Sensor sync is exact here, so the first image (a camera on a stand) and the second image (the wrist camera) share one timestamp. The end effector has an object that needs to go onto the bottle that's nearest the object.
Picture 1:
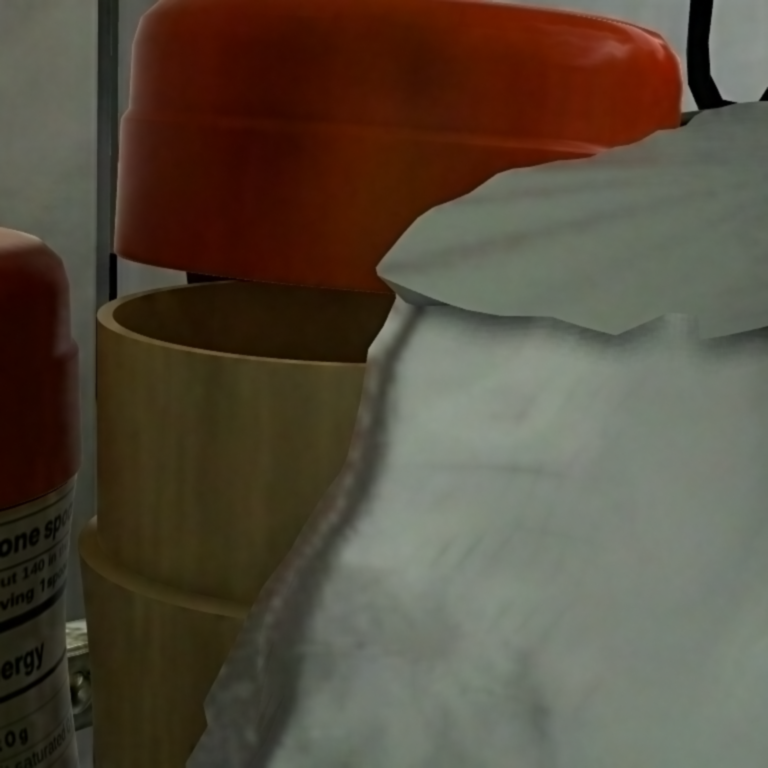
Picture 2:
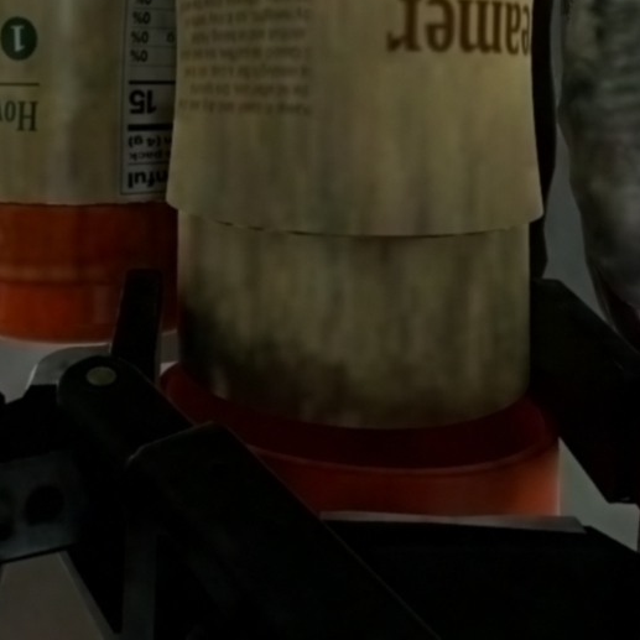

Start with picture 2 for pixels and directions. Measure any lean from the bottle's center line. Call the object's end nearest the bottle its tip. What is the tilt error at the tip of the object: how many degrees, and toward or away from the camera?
5° away from the camera

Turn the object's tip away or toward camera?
toward

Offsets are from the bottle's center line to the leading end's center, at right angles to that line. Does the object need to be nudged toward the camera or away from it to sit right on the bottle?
Away from it

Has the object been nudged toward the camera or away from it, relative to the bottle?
Toward it

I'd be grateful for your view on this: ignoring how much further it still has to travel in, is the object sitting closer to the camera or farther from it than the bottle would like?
closer
